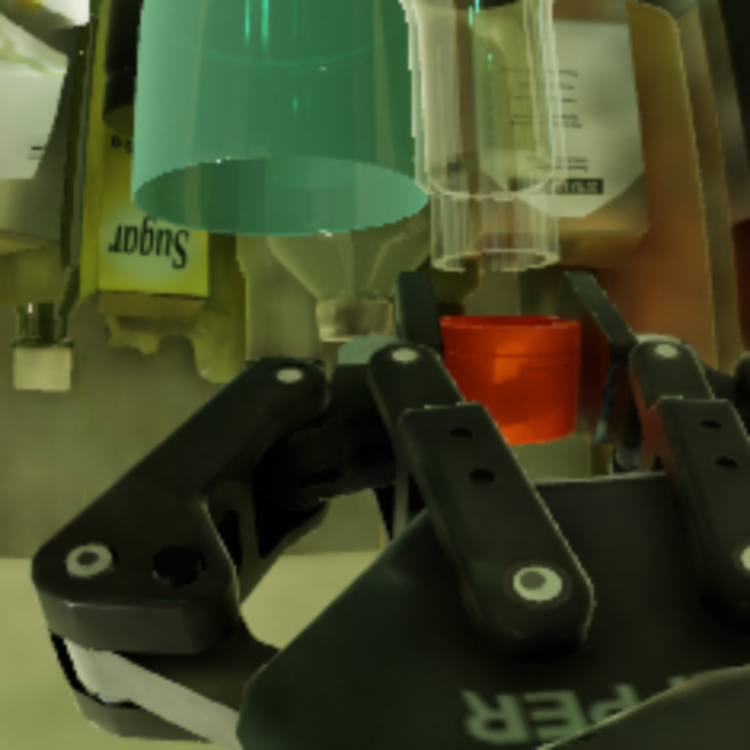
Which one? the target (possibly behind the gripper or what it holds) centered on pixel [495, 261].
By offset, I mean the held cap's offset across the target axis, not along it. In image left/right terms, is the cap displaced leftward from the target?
No

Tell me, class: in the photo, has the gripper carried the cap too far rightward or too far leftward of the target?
It has carried it too far rightward.

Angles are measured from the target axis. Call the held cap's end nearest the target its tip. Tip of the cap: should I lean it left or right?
Left.

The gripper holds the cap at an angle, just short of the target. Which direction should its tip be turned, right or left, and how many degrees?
Left, 3 degrees

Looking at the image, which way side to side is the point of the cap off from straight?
Right

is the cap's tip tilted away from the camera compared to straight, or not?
no

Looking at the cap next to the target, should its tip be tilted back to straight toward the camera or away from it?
Its tip should be tilted back away from the camera.

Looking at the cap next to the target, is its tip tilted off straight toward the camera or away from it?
Its tip is tilted off toward the camera.
